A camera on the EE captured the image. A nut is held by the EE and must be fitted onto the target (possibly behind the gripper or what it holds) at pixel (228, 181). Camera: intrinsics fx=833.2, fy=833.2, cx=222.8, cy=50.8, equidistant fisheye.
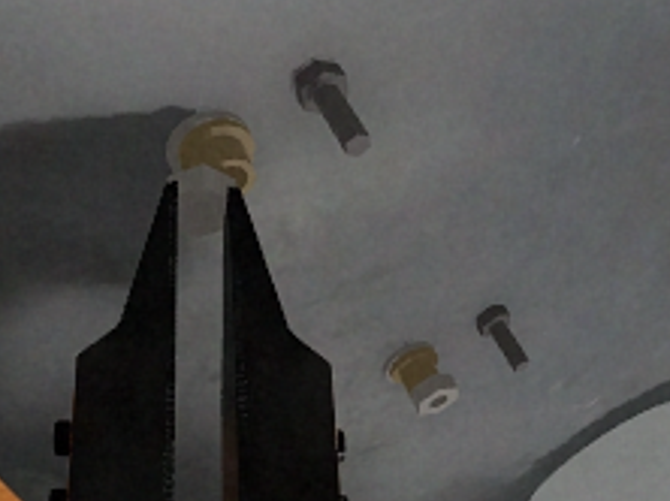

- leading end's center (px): (200,190)
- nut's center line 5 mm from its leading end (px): (200,213)
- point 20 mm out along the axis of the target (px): (263,263)
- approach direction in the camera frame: [-0.27, -0.53, 0.80]
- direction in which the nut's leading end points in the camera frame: [-0.03, -0.62, 0.79]
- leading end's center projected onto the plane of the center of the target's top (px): (196,179)

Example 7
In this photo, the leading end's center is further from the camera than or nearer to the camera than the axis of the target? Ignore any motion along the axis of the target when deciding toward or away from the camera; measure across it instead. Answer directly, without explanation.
nearer

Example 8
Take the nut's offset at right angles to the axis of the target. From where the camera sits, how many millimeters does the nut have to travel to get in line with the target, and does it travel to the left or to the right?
5.1 mm, to the right

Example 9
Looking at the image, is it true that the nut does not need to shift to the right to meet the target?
No

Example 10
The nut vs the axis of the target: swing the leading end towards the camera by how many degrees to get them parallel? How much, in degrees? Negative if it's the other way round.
-1

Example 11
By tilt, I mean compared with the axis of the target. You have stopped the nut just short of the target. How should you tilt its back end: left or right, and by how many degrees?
Right, 15°
